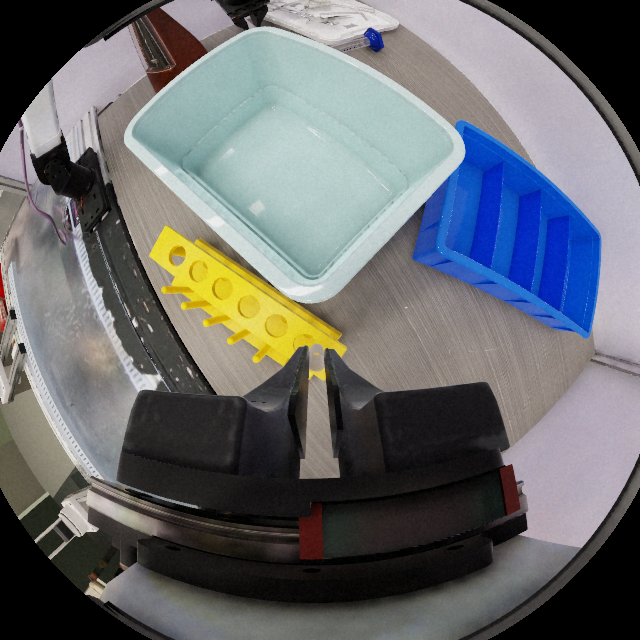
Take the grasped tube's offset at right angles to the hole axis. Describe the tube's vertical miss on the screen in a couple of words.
Too far down
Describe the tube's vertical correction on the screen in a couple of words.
Move it up
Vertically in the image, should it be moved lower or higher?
Higher
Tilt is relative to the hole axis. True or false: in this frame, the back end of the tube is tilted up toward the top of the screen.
True
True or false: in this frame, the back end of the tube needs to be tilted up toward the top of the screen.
False
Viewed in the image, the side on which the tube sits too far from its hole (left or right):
Right
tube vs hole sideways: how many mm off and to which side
11.0 mm, right
